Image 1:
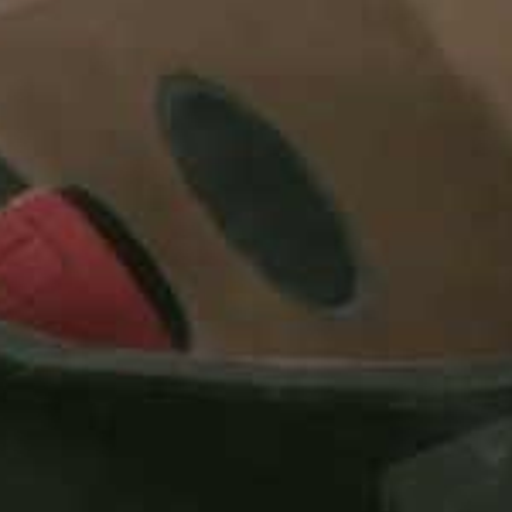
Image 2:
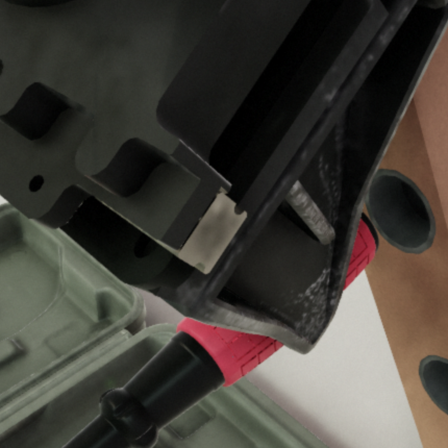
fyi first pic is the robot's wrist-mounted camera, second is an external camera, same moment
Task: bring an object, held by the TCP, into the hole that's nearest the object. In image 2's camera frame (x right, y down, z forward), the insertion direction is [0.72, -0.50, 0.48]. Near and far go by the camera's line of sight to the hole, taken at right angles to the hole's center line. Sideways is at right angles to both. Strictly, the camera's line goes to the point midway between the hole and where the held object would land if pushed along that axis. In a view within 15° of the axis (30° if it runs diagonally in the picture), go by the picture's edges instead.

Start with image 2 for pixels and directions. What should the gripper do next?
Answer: Swing the object's rear end 6.0° toward the top of the picture and 3.7° nearer to the camera, pivoting on its leading end. Shift the object 3.3 mm toward the bottom of the picture and 1.7 mm nearer to the camera. Then slide it straight in.
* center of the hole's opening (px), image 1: (260, 199)
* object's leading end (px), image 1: (141, 256)
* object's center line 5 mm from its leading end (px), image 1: (93, 292)
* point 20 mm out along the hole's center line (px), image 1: (82, 342)
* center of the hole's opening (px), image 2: (398, 212)
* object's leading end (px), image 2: (357, 224)
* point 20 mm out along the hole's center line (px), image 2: (347, 246)
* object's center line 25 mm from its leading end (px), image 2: (292, 280)
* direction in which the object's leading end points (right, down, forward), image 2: [0.69, -0.60, 0.41]
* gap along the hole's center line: 12.3 mm
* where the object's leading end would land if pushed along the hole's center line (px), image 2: (388, 204)
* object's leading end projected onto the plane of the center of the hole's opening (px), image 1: (250, 168)
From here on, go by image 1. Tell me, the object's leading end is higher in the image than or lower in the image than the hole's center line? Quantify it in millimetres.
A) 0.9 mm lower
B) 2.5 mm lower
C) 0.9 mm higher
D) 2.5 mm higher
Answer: D
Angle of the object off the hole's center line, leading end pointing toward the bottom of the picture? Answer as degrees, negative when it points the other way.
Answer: 2.1
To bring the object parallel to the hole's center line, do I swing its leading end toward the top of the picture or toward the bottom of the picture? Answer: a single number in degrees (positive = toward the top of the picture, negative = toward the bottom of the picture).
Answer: 2.1
